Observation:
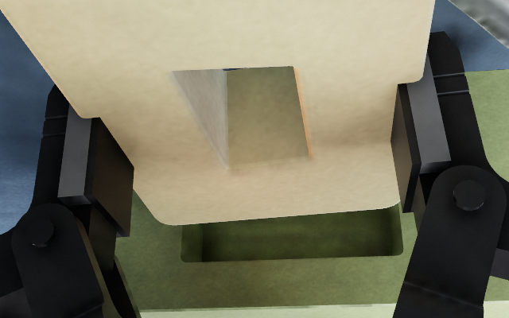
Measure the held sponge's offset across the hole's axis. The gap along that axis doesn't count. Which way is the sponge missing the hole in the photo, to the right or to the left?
It's missing it to the left.
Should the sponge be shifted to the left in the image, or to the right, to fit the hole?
It should be shifted to the right.
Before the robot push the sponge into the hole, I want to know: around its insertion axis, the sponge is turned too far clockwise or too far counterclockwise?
Too far counterclockwise
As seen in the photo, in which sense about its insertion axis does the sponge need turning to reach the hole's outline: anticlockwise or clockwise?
clockwise
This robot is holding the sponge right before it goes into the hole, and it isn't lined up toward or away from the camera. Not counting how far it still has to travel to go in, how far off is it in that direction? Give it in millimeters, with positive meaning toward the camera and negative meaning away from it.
-3.2 mm
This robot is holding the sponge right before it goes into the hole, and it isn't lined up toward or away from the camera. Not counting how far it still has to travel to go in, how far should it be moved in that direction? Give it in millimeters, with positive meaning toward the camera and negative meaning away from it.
+3.2 mm
